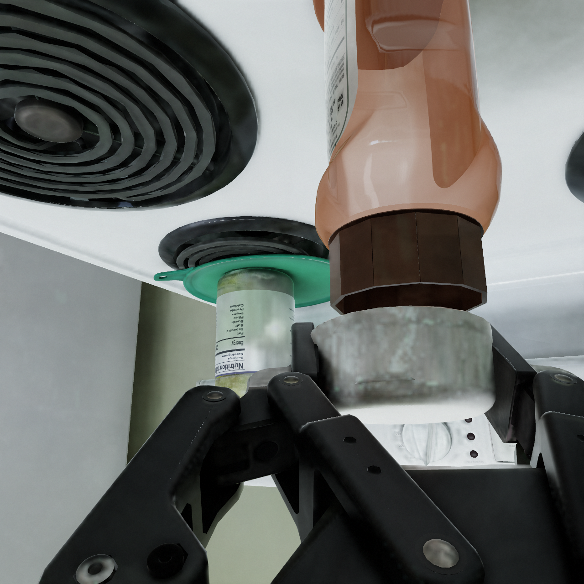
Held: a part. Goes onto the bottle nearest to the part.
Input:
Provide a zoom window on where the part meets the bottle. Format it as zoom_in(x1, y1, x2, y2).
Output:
zoom_in(254, 170, 584, 500)
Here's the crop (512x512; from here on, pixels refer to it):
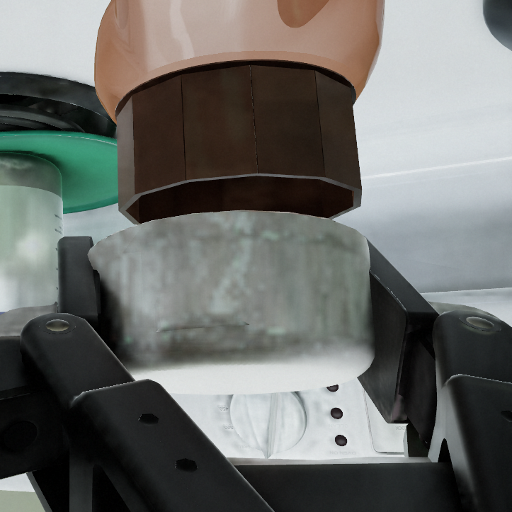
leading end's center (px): (222,256)
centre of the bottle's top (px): (238,209)
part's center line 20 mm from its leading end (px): (229,358)
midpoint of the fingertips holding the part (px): (205,268)
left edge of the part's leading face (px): (87,263)
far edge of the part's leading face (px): (225,290)
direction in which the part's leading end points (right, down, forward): [0.01, -0.93, 0.37]
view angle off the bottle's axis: 76°
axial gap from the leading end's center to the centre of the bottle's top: 9.5 mm
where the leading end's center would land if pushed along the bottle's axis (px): (220,210)
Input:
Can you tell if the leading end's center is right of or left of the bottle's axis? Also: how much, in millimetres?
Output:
left, 3.6 mm
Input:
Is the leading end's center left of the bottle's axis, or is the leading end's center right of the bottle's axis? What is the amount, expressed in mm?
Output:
left, 3.6 mm
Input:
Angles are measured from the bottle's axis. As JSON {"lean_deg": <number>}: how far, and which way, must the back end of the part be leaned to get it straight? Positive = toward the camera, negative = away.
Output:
{"lean_deg": -6}
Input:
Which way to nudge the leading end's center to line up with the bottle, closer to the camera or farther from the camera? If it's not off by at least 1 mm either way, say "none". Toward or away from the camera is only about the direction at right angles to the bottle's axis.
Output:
none
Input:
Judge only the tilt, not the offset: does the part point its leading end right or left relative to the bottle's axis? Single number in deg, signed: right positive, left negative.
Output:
-1
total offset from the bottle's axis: 3.6 mm
